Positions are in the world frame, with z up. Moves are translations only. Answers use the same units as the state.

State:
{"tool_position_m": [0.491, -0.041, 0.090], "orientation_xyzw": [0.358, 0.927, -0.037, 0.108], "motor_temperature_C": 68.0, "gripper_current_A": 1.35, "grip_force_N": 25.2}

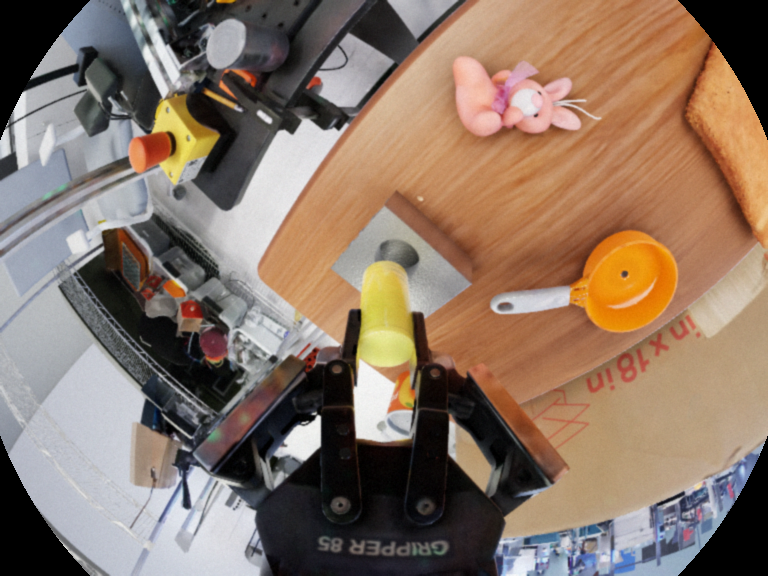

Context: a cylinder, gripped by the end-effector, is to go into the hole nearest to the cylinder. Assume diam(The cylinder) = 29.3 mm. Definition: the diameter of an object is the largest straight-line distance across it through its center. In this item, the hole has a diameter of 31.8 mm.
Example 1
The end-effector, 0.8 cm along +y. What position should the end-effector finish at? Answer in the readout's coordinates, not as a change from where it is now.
[0.491, -0.033, 0.090]

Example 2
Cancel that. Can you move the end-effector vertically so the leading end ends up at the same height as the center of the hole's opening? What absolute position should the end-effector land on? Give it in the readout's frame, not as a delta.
[0.491, -0.041, 0.073]

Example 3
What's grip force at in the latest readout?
25.2 N
